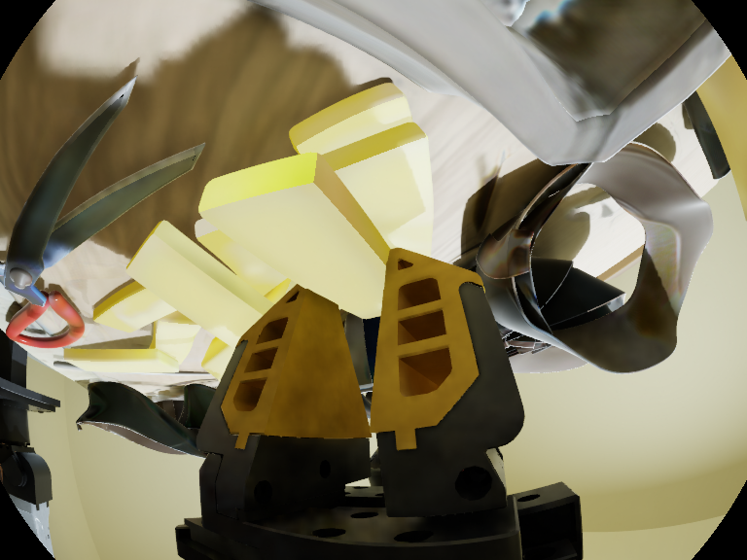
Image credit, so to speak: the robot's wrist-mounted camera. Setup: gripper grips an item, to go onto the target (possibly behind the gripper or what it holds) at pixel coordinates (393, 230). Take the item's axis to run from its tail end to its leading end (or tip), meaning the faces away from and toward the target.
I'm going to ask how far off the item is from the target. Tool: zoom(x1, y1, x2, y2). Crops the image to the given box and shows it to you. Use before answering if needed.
zoom(70, 30, 520, 480)
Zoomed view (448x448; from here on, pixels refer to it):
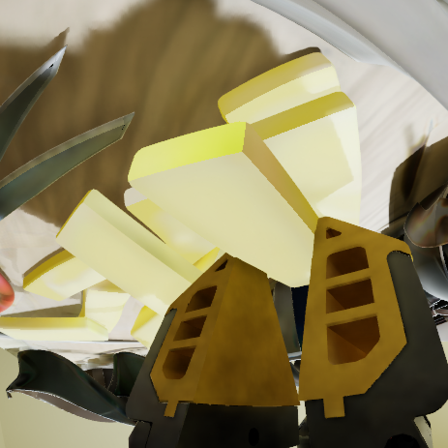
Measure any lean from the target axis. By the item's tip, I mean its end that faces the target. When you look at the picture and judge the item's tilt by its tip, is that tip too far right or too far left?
The tip is too far right.
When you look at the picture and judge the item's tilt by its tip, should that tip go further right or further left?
The tip should go further left.
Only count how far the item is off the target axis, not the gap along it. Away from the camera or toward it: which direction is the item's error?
Toward the camera.
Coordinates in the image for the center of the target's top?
(322, 199)
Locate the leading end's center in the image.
(272, 220)
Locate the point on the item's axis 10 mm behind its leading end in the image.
(275, 247)
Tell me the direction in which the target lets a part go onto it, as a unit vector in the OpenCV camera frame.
[-0.30, -0.87, 0.40]
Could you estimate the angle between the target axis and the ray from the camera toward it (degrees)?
59
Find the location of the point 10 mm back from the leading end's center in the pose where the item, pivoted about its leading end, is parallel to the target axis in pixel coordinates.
(280, 246)
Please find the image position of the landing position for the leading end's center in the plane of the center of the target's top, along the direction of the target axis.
(267, 202)
